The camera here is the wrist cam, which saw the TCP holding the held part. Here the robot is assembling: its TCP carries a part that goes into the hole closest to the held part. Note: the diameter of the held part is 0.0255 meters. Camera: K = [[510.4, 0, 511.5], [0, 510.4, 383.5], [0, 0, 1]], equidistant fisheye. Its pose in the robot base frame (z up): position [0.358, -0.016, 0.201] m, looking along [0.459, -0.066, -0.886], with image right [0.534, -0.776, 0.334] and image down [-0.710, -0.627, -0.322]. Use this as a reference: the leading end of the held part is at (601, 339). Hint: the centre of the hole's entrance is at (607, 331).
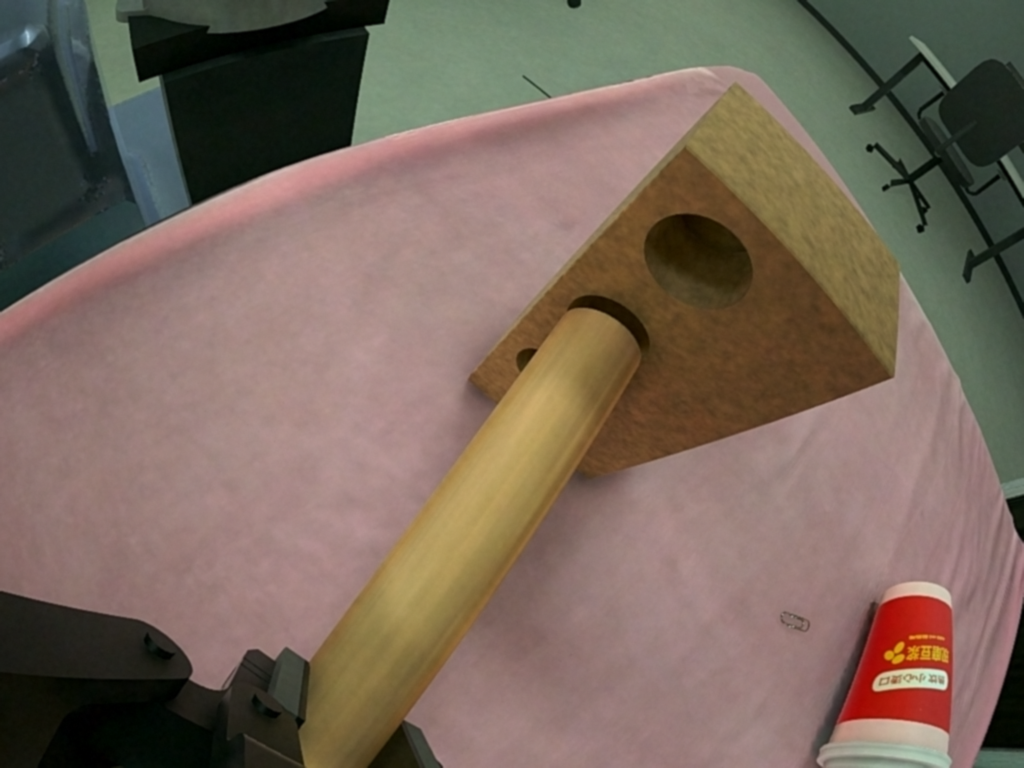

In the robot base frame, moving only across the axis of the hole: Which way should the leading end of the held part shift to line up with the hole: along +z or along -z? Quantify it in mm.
0 mm

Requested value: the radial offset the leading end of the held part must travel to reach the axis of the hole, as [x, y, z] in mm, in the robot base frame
[0.0, -0.1, 0.0]

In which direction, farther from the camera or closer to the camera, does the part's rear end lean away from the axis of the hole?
Farther

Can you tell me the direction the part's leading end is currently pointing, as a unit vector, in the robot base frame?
[1.00, 0.02, 0.08]
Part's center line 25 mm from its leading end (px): (557, 406)
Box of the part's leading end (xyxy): [563, 305, 642, 369]
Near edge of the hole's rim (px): (624, 306)
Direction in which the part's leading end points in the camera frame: [0.55, -0.74, 0.38]
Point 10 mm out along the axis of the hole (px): (591, 355)
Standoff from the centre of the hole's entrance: 3 mm
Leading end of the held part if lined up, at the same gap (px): (602, 339)
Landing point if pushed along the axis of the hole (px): (606, 331)
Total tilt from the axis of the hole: 5°
